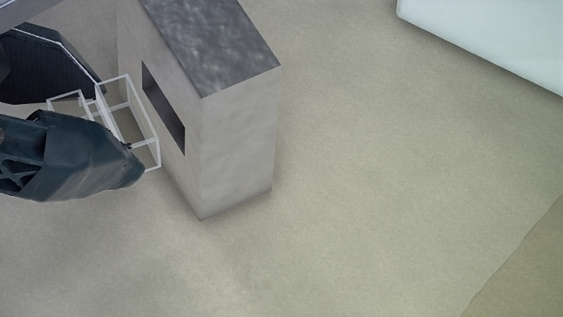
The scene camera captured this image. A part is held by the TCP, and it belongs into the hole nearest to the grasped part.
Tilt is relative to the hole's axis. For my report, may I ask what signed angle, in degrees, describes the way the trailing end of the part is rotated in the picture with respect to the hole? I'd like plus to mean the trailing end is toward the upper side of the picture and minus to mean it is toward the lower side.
+5°
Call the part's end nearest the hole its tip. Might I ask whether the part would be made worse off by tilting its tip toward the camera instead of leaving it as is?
Yes
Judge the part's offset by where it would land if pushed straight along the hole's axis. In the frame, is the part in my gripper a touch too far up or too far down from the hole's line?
down
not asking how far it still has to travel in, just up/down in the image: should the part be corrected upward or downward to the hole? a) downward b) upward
b
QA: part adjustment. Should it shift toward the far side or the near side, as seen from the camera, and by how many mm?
Near side, 3.7 mm
